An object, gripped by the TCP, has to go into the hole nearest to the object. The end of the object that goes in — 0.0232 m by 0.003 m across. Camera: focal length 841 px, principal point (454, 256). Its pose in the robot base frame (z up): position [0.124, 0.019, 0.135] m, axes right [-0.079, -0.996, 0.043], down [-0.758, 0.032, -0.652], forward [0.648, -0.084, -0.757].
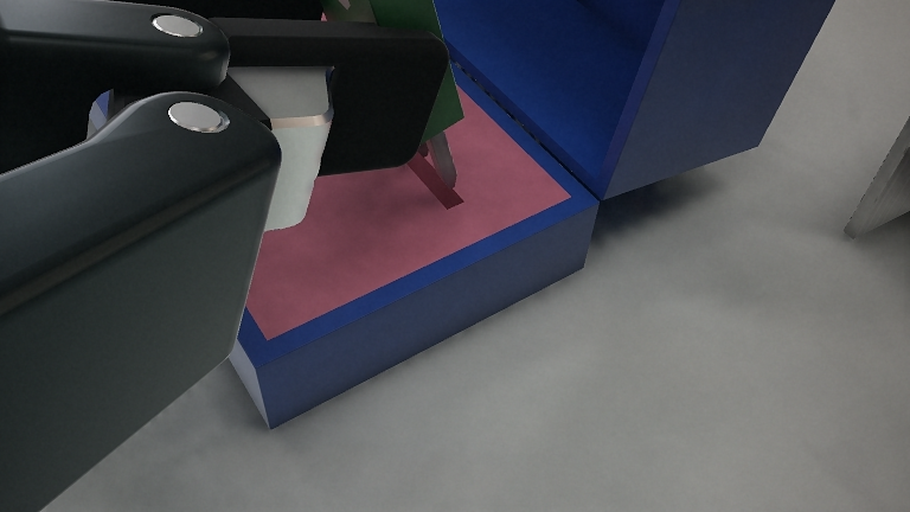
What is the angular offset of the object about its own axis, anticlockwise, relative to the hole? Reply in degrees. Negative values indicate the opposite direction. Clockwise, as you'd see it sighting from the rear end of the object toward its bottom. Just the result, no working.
-2
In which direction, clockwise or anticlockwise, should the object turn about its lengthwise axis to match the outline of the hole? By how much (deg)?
anticlockwise, 2°
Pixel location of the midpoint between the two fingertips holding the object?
(366, 48)
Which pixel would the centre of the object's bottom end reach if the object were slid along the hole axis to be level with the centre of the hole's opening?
(424, 167)
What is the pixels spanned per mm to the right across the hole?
5.1
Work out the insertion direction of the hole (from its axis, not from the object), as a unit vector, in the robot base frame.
[0.00, 0.00, -1.00]
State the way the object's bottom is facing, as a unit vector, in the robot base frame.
[0.12, -0.24, -0.96]
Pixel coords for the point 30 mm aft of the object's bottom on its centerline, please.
(384, 40)
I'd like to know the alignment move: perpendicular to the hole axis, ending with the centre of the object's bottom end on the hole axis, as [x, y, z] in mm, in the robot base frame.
[-0.1, 0.6, 0.0]
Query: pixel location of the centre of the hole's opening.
(421, 167)
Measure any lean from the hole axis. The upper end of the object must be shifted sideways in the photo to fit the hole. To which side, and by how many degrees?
Right, 14°
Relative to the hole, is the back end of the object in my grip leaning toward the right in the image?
No
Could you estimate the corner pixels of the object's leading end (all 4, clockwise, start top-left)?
(393, 125), (401, 121), (457, 186), (449, 191)
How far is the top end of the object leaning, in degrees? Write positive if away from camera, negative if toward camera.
-8°
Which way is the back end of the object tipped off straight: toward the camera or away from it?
The back end is tipped toward the camera.
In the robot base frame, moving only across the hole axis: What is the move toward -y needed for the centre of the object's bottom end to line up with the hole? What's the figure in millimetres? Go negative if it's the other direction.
-1
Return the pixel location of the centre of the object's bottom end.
(424, 155)
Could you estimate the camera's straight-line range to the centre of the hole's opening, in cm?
16.7 cm
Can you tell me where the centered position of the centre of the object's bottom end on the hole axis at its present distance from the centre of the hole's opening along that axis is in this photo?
(421, 155)
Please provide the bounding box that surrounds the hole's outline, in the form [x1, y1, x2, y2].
[384, 129, 460, 207]
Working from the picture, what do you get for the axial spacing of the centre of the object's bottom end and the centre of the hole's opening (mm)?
3 mm
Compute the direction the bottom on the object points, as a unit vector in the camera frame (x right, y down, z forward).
[0.19, 0.53, 0.82]
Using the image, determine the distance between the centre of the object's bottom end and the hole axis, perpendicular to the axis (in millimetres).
1 mm
